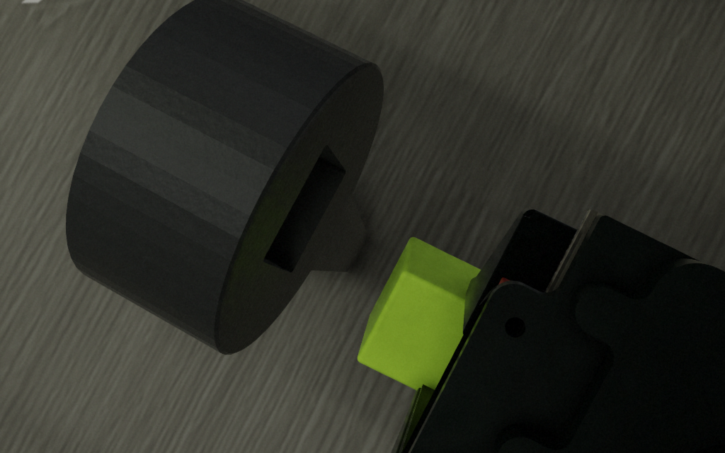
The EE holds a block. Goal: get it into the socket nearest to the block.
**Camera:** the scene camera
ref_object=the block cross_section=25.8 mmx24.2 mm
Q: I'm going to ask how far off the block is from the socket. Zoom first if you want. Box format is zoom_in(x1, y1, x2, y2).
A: zoom_in(160, 0, 570, 410)
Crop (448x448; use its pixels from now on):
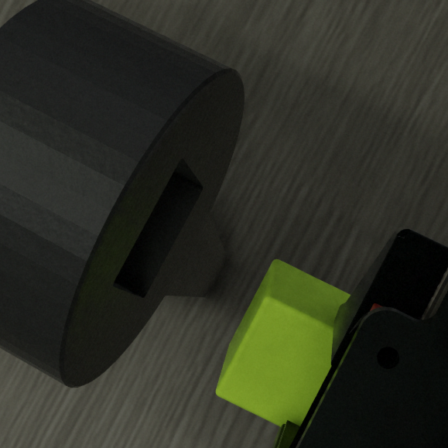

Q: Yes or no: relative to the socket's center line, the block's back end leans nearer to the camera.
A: no
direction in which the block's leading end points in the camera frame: [-0.90, -0.44, -0.02]
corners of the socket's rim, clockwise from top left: (181, 156), (203, 187), (144, 298), (111, 285)

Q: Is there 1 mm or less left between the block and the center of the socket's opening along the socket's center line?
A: no
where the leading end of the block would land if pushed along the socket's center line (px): (143, 268)
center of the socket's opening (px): (161, 232)
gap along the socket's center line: 24.9 mm
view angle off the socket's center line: 76 degrees

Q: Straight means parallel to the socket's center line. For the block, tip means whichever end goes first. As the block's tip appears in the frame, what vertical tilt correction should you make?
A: Tip tilted up

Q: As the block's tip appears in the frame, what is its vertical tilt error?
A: Tip tilted down

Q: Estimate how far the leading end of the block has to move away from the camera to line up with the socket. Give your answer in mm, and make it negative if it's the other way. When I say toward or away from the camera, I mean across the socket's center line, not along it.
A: -1.2

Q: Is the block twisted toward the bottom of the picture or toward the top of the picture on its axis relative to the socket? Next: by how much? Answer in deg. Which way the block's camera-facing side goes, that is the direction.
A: down, 22 degrees

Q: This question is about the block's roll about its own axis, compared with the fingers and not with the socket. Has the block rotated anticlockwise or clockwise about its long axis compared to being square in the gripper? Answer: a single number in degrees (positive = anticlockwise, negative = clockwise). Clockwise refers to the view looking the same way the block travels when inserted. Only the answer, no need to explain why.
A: 12

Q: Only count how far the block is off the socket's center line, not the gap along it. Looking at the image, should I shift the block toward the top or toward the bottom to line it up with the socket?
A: Shift it toward the top of the image.
